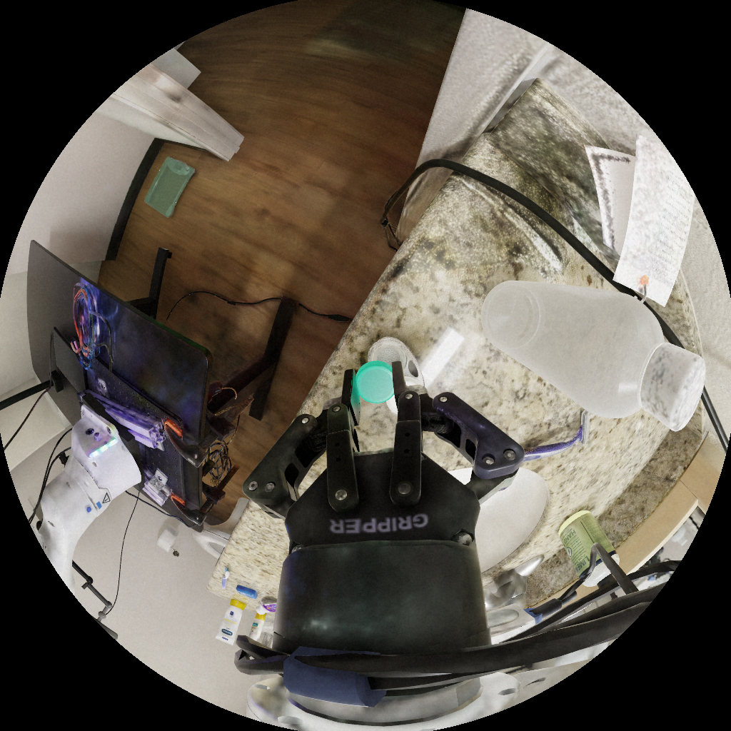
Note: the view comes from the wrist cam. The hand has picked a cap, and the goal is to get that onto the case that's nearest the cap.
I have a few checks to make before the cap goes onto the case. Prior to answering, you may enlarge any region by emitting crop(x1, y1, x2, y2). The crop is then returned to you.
crop(340, 310, 450, 420)
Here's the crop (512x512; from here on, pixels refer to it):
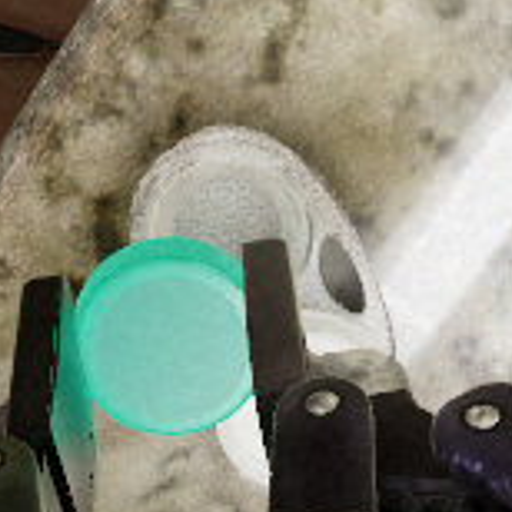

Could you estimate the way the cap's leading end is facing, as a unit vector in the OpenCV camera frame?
[0.06, -0.33, 0.94]

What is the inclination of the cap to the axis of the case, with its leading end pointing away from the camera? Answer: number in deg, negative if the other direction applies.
-0.3

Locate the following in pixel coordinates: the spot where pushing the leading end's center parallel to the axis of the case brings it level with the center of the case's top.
(171, 318)

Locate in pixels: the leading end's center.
(171, 329)

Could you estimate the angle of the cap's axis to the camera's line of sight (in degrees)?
22.5°

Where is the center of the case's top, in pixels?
(229, 236)

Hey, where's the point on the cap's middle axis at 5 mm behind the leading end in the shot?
(170, 341)

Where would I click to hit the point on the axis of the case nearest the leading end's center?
(229, 245)

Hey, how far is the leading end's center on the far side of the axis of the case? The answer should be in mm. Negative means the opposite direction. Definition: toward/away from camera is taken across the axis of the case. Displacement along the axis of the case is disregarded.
+13.9

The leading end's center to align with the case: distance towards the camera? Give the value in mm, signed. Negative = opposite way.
+13.9
